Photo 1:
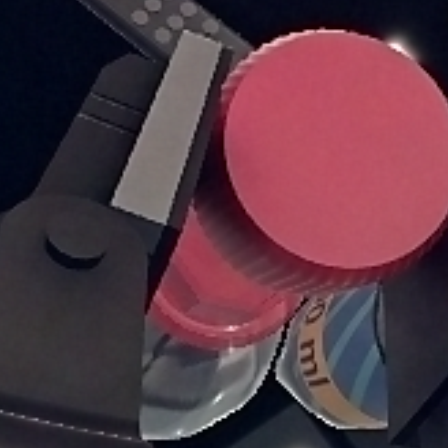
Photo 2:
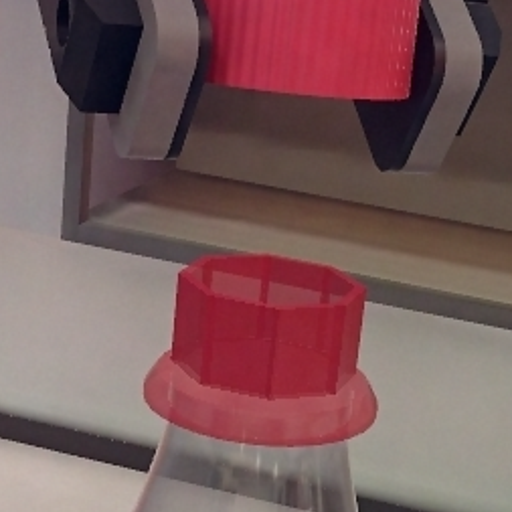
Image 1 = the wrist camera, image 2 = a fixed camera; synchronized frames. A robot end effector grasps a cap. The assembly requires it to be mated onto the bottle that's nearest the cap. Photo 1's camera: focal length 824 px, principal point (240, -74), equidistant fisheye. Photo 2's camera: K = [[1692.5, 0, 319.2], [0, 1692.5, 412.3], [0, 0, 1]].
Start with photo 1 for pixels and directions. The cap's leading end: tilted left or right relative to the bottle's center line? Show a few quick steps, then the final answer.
Leading end at (308, 178)
10 mm back along its center line: (332, 159)
If it were straight, that would be at (336, 152)
The difference has a component of 4.9 px left
At about 8.18 px/mm, that's 4.9 / 8.18 = 0.6 mm
Its back end leans asin(0.6 / 10) = 3° that way, so its leading end points right
Answer: Right

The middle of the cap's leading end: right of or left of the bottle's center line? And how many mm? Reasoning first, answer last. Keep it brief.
Leading end at (308, 178), bottle at (244, 236)
Gap along the axis ≈ 26.3 mm
Pushed straight on, it lands at (253, 230)
Its miss has a component of 8.9 px right
Scale that way ≈ 6.35 px/mm
Offset = 8.9 / 6.35 = 1.4 mm
Answer: Right, 1.4 mm

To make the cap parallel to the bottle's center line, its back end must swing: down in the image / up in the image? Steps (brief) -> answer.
Leading end at (308, 178)
10 mm back along its center line: (332, 159)
If it were straight, that would be at (336, 152)
The difference has a component of 7.2 px down in the image
At about 8.05 px/mm, that's 7.2 / 8.05 = 0.9 mm
Its back end leans asin(0.9 / 10) = 5° that way, so its leading end points up in the image
Answer: Up

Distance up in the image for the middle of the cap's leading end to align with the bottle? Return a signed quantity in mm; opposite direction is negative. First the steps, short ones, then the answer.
Leading end at (308, 178), bottle at (244, 236)
Gap along the axis ≈ 26.3 mm
Pushed straight on, it lands at (253, 230)
Its miss has a component of 5.9 px up in the image
Scale that way ≈ 6.16 px/mm
Offset = 5.9 / 6.16 = 1.0 mm
Answer: -1.0

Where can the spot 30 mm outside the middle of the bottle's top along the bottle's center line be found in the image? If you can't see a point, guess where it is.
(307, 176)

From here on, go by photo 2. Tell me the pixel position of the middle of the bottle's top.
(272, 280)

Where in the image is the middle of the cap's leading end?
(289, 84)

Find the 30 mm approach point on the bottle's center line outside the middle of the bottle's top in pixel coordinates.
(296, 53)

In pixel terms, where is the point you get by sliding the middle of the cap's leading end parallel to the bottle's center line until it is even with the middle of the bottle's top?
(268, 283)

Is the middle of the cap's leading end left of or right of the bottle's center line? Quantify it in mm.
Left, 0.5 mm
